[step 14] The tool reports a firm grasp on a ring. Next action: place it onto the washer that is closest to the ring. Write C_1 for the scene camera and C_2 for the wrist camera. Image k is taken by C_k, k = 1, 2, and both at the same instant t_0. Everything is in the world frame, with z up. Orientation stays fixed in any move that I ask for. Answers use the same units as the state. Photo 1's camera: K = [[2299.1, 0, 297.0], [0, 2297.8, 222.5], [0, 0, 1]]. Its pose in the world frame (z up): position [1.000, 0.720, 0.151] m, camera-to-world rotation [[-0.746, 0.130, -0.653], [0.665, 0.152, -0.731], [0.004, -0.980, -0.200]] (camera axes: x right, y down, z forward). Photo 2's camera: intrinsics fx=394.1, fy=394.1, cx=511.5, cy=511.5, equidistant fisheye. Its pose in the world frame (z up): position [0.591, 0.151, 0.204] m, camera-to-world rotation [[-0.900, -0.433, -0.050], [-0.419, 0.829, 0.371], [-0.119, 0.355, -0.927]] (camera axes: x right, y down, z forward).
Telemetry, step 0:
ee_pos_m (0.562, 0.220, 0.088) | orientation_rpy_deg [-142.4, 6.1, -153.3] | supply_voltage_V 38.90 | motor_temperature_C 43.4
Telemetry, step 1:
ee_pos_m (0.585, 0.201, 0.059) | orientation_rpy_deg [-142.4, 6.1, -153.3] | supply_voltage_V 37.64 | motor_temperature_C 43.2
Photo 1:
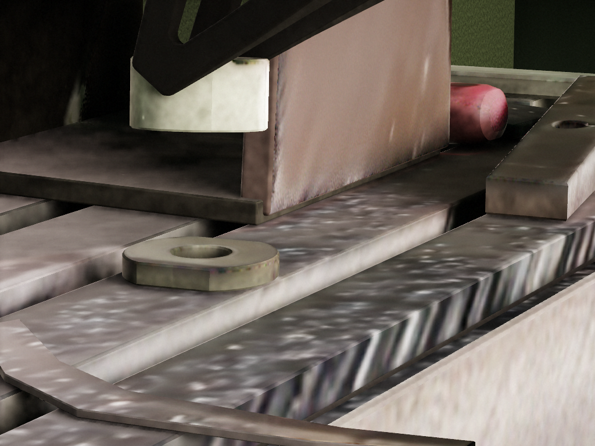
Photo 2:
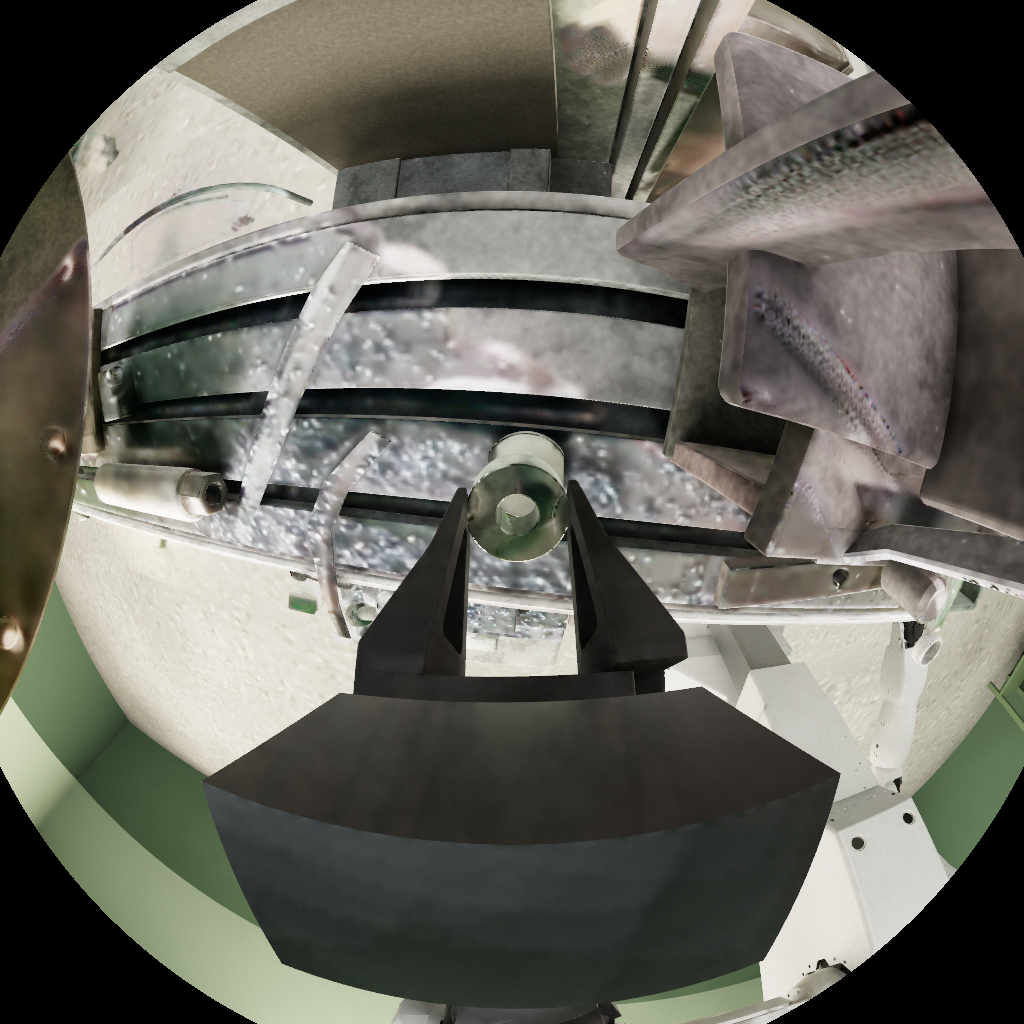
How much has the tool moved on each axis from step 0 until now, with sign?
(0.023, -0.019, -0.029)
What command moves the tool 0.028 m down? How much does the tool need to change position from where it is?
(0.000, 0.000, -0.028)
